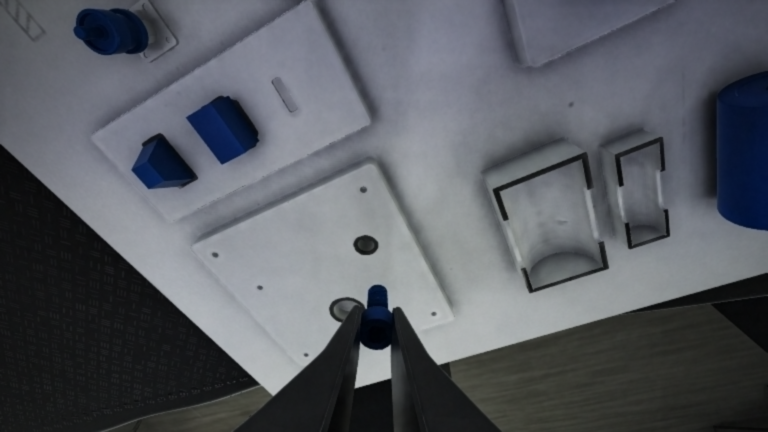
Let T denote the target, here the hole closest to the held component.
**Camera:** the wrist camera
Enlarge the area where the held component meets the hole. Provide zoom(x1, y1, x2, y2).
zoom(230, 190, 430, 390)
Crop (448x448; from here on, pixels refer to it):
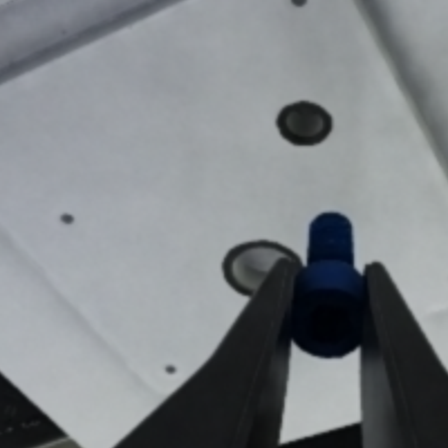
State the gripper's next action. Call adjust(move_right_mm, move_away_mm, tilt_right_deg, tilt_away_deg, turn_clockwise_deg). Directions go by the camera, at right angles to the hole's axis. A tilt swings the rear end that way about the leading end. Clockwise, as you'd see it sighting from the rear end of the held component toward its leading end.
adjust(-7.4, 1.4, 0, 13, 0)
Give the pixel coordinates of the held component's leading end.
(330, 229)
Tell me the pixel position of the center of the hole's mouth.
(304, 124)
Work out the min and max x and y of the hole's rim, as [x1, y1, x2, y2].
[285, 108, 323, 139]
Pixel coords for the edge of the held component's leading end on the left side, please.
(308, 227)
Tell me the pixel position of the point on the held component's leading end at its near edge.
(332, 210)
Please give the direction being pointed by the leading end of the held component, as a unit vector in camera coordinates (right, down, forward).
[0.00, -0.29, 0.96]
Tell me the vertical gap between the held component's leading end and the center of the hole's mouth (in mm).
35.7 mm
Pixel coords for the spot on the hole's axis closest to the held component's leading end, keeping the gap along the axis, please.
(291, 231)
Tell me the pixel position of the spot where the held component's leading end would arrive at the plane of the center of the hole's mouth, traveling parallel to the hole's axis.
(336, 122)
